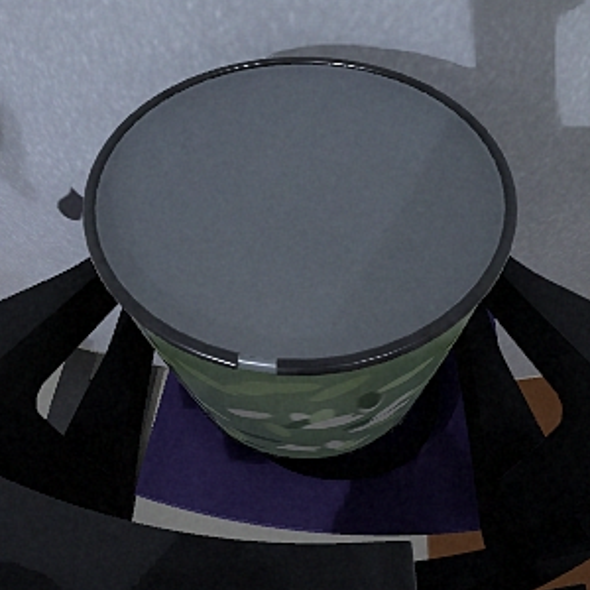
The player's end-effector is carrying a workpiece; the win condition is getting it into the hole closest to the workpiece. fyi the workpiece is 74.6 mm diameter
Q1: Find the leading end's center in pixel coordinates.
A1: (305,346)
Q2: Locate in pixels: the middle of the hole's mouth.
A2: (341,365)
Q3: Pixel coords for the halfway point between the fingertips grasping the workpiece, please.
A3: (303,244)
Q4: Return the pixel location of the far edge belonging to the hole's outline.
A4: (342,266)
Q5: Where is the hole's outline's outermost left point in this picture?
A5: (219,356)
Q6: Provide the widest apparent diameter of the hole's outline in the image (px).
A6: 244 px
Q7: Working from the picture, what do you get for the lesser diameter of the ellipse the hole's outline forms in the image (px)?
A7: 210 px
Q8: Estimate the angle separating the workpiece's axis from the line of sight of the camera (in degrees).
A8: 23°
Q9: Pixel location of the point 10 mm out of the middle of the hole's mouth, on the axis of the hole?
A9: (343,353)
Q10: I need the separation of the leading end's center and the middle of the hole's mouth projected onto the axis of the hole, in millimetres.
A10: 4 mm
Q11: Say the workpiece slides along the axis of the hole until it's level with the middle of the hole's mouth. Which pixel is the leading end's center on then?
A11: (305,351)
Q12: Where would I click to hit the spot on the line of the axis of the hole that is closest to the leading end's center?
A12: (342,360)
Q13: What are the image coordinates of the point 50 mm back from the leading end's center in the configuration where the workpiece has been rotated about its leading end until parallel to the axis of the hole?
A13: (300,257)
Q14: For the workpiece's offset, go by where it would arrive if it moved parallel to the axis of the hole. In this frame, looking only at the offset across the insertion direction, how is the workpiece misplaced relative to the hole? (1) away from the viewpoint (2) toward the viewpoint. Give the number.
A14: 1
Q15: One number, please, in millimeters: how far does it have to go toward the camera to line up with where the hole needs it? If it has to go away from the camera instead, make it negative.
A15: +4 mm
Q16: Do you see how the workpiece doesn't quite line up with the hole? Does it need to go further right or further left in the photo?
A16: It needs to go further right.
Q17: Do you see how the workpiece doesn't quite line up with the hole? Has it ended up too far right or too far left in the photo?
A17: It's ended up too far left.
